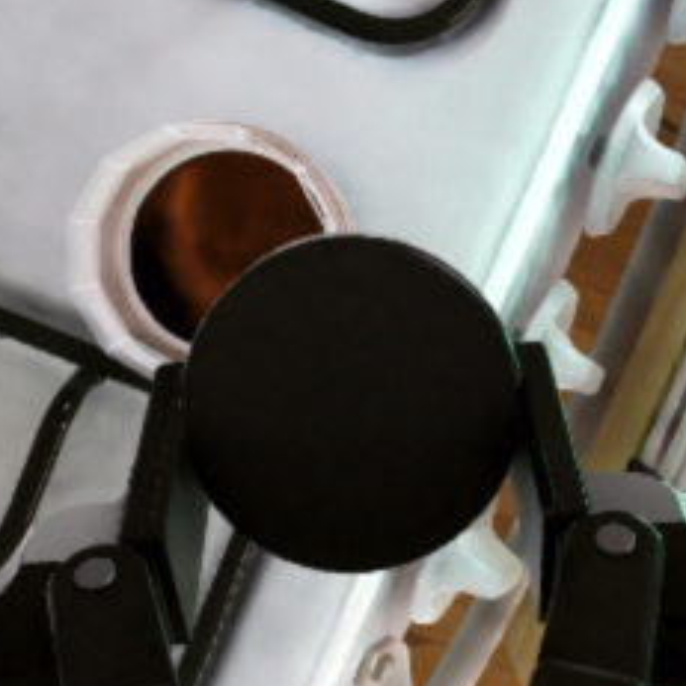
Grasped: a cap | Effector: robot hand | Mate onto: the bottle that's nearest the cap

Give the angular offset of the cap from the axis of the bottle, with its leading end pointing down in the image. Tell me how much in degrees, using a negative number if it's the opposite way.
-1
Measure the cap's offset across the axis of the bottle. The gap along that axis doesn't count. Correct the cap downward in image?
No
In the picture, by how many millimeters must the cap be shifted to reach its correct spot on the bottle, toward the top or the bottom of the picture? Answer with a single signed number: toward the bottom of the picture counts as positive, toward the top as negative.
-20.3 mm
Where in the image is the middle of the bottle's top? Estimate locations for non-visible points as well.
(201, 259)
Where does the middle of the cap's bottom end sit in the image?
(352, 387)
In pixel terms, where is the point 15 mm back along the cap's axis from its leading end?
(352, 404)
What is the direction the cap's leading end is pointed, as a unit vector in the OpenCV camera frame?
[-0.06, -0.13, 0.99]
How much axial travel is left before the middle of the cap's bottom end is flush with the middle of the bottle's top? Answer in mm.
Unclear when looking along the axis: roughly 0 to 17 mm. A look from the side would help.
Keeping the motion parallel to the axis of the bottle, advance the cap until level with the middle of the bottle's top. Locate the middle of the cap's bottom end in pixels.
(352, 382)
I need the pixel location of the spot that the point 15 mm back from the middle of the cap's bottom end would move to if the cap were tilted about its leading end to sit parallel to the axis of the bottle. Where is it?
(351, 403)
